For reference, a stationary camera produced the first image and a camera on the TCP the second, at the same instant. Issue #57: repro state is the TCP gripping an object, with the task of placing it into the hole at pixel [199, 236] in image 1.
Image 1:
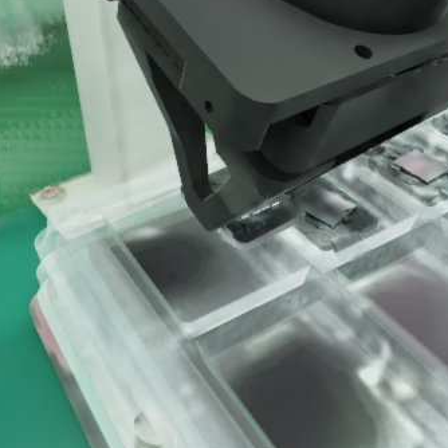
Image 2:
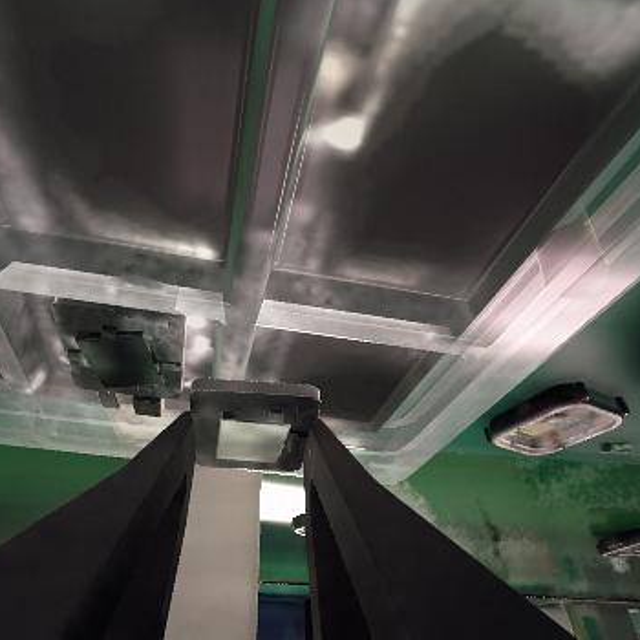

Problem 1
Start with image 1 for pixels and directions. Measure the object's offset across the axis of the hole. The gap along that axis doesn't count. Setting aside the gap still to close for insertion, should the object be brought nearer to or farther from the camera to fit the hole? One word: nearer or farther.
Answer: nearer
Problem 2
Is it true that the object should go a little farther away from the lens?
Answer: No
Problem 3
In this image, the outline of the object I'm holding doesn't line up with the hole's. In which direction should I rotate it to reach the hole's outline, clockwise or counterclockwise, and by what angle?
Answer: Clockwise, 6°.
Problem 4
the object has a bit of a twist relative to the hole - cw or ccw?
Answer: ccw
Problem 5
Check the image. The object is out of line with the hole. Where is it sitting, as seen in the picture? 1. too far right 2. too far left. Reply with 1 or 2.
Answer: 1
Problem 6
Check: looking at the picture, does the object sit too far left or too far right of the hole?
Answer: Too far right
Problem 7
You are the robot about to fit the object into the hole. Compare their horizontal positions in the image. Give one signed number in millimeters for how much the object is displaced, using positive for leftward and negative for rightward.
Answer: -14.6 mm
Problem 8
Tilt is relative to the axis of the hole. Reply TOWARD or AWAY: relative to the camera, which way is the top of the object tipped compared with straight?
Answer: TOWARD
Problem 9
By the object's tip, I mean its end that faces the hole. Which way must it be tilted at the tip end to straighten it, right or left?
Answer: right
